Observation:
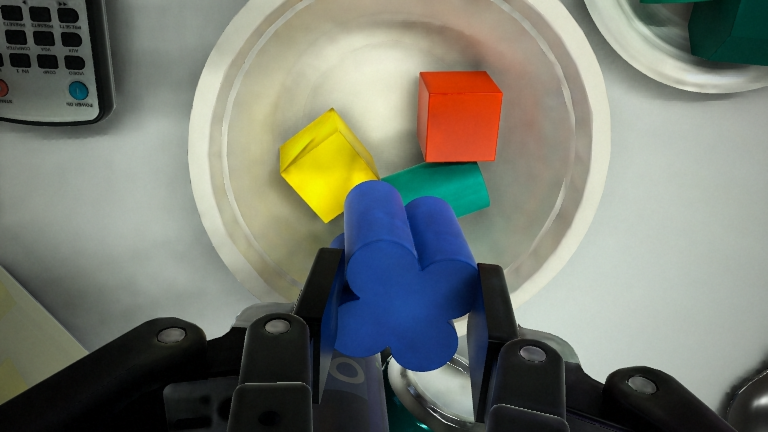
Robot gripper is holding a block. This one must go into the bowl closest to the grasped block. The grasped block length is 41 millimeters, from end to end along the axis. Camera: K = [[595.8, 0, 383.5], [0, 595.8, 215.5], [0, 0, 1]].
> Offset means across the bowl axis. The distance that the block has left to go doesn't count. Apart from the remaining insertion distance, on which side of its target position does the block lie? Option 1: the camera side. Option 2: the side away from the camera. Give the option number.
2
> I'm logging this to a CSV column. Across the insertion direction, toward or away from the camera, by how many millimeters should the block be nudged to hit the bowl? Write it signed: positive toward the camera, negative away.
10
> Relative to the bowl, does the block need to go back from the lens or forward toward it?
Forward toward the lens, 10 mm.
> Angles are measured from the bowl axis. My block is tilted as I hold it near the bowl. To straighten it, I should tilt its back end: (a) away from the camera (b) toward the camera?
b
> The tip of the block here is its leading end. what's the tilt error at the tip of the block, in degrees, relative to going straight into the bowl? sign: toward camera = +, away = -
+2°
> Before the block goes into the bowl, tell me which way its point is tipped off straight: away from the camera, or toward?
Toward
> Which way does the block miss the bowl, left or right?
left
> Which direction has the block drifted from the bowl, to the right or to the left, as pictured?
It has drifted to the left.
